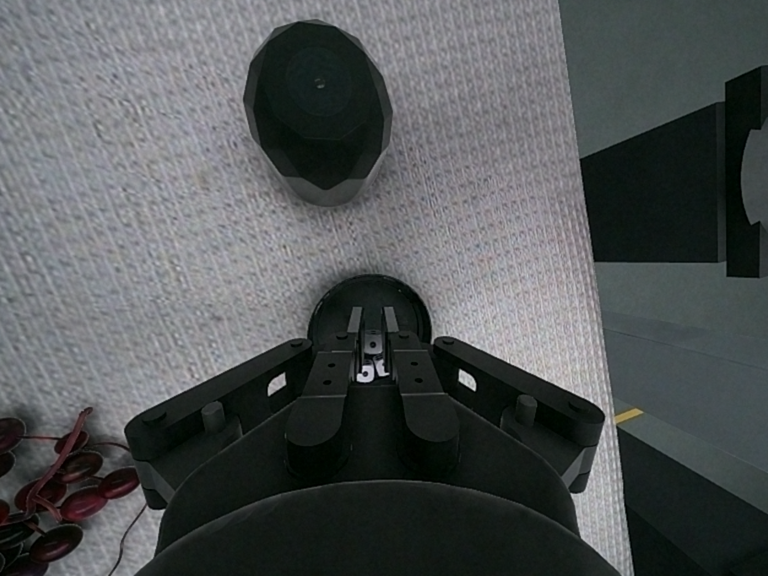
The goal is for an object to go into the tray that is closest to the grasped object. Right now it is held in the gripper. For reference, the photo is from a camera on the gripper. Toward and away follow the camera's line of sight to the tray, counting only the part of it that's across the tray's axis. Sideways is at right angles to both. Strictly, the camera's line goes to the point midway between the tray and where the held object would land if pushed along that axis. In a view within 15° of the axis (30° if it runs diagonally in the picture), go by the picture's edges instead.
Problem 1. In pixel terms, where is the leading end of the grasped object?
(373, 338)
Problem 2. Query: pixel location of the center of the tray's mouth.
(372, 336)
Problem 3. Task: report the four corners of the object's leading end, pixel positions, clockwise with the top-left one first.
(364, 329), (382, 329), (381, 347), (363, 346)
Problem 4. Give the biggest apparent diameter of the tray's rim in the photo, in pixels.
124 px
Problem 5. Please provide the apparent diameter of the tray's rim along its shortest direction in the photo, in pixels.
117 px
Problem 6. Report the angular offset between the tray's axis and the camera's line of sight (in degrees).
18°
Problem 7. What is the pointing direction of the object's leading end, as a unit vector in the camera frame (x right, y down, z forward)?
[-0.03, -0.15, 0.99]
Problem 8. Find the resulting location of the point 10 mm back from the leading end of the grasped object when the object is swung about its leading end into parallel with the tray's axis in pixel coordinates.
(375, 343)
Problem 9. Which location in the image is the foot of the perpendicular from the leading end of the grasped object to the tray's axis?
(372, 337)
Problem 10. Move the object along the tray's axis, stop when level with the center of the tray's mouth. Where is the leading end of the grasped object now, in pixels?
(372, 337)
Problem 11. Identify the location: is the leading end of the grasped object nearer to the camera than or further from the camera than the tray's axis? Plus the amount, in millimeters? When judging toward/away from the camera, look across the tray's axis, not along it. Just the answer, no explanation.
Further, 1 mm
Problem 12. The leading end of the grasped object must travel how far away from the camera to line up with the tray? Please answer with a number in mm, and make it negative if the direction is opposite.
-1
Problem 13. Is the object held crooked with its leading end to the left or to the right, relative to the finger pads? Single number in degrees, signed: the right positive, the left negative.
0
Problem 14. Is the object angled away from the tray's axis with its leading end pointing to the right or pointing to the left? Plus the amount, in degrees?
Right, 9°
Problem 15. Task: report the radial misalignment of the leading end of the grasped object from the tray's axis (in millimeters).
1 mm
